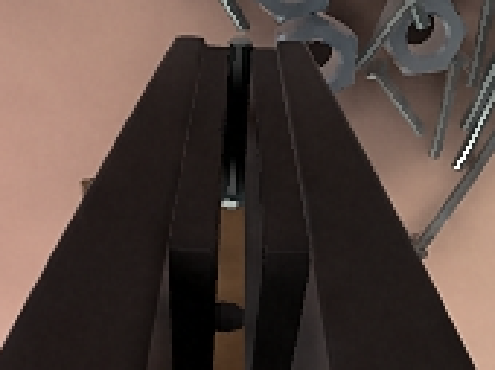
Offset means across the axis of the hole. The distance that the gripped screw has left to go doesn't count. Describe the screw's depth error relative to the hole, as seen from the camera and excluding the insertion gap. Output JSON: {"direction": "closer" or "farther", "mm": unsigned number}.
{"direction": "farther", "mm": 2.1}
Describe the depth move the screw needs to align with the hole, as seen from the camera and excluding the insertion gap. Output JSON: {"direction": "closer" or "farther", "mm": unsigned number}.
{"direction": "closer", "mm": 2.1}
